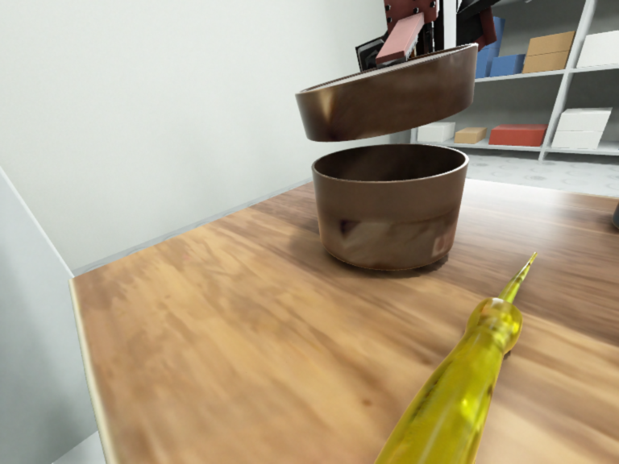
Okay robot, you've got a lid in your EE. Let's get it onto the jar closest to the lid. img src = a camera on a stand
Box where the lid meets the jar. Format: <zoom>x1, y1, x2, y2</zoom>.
<zoom>270, 0, 540, 270</zoom>
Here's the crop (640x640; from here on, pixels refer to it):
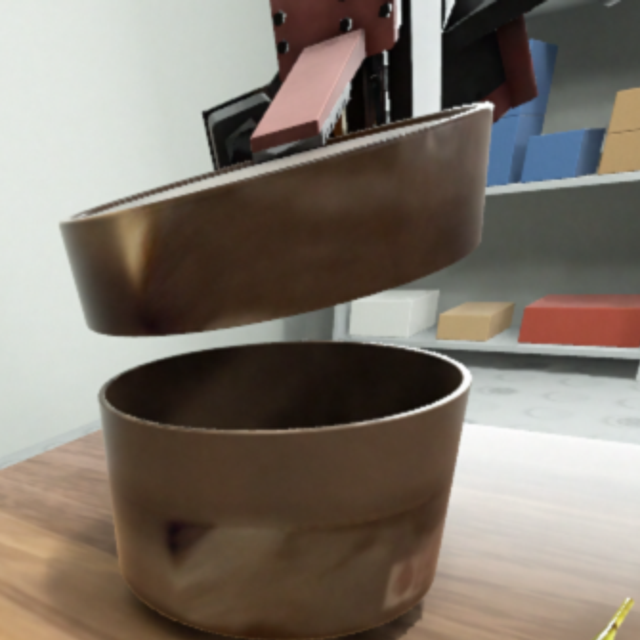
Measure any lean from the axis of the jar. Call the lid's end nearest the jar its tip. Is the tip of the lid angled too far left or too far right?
Too far right
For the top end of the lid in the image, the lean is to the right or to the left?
left
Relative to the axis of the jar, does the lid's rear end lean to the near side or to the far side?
Near side
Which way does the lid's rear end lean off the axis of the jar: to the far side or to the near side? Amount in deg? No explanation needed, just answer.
4° to the near side
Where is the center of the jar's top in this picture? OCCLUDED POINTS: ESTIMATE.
(270, 376)
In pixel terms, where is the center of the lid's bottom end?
(264, 276)
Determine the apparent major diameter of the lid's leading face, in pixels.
402
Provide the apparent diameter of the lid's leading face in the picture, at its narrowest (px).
72
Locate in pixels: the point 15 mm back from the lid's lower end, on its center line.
(258, 214)
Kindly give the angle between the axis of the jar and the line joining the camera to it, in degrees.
76
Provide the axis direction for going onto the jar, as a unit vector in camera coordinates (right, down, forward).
[0.11, 0.88, 0.47]
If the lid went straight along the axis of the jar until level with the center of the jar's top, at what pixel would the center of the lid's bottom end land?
(262, 373)
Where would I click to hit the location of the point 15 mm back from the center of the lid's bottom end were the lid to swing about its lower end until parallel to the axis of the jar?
(265, 212)
